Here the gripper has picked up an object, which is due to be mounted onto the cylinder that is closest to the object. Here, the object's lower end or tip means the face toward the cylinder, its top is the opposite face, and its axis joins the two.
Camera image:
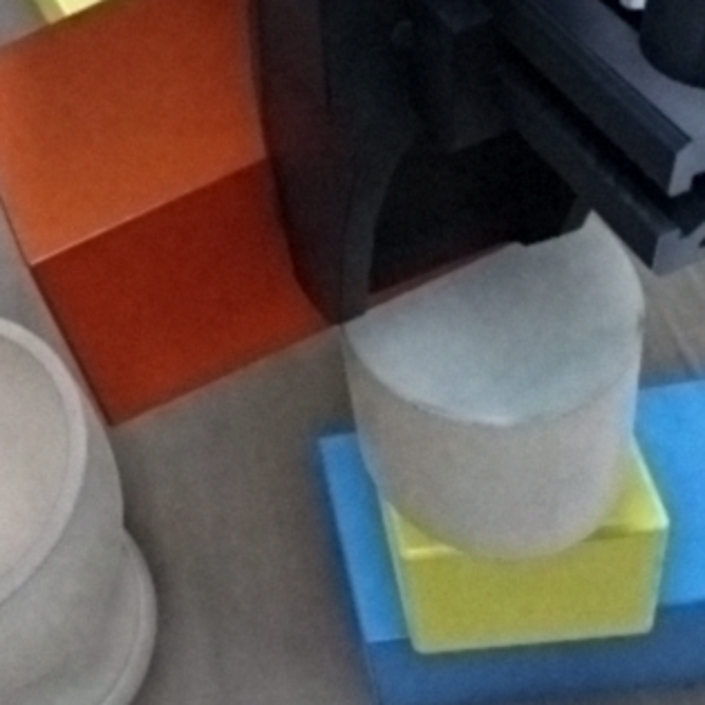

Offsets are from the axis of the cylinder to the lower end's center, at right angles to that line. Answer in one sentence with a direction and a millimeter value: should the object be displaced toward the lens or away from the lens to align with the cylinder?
It should be displaced 10.6 mm toward the lens.
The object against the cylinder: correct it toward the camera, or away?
toward the camera
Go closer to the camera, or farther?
Closer.
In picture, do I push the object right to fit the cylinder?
Yes
